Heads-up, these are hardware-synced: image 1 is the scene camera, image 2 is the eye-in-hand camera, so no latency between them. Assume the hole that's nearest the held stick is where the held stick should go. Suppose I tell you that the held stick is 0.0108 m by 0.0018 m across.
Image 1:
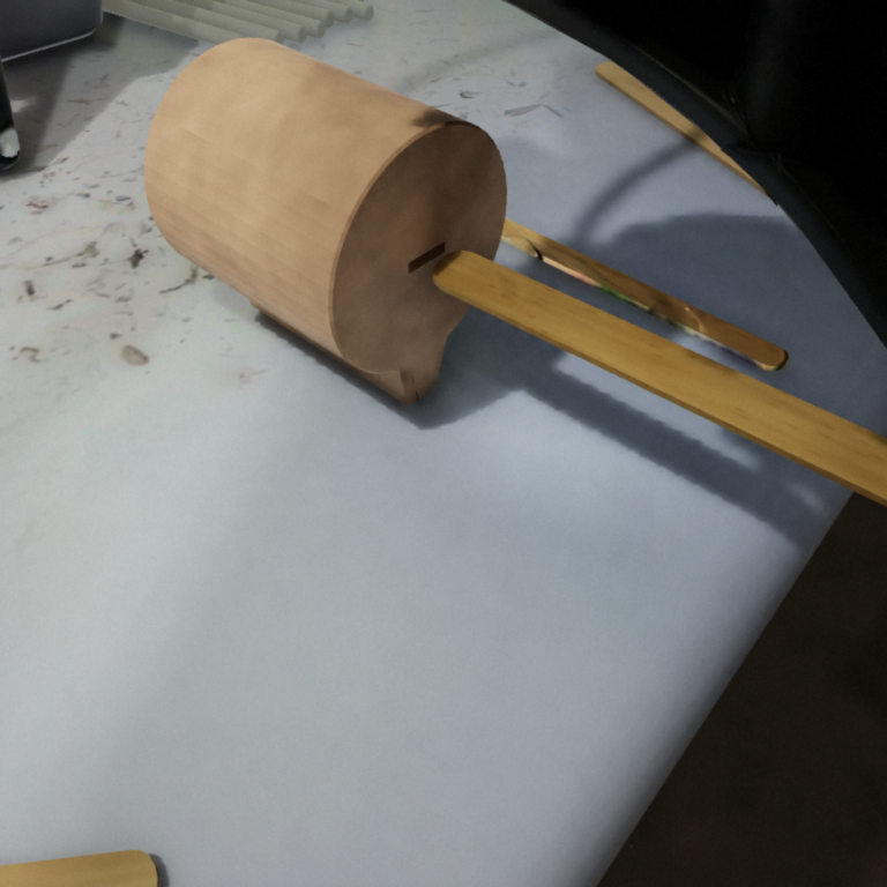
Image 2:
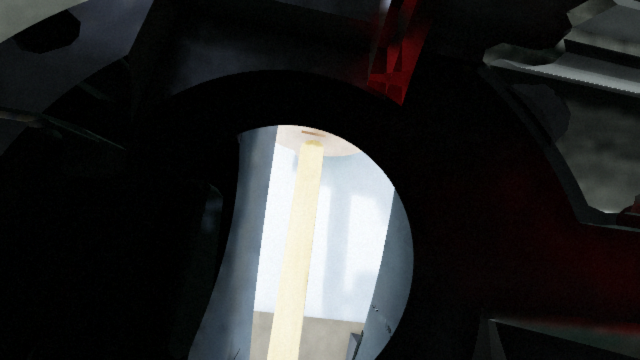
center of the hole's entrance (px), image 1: (427, 257)
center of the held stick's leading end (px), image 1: (439, 263)
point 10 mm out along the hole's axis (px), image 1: (462, 276)
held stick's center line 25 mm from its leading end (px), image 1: (535, 308)
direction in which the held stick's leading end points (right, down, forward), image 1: [-0.77, -0.46, 0.45]
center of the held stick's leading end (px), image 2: (313, 140)
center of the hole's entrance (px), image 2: (313, 134)
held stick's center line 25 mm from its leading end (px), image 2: (306, 193)
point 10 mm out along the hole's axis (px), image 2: (310, 153)
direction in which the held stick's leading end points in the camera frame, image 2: [0.12, -0.95, 0.27]
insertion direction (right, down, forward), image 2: [0.15, -0.96, 0.24]
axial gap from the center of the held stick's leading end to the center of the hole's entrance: 3.3 mm
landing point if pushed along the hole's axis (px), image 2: (314, 134)
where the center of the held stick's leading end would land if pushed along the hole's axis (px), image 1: (428, 257)
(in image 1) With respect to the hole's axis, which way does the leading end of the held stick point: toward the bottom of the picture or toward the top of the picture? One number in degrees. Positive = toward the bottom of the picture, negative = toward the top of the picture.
2
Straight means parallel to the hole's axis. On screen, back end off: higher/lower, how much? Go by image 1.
Higher, 2°
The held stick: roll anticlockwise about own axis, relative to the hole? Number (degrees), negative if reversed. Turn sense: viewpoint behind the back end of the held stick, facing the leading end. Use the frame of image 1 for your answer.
15
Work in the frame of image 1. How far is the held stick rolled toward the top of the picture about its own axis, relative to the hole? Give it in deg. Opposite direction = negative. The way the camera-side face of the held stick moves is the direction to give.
-15
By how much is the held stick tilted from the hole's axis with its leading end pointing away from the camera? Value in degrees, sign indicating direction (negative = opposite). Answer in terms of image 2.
2
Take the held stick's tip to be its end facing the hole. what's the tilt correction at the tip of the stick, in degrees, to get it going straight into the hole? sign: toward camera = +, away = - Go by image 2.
+2°
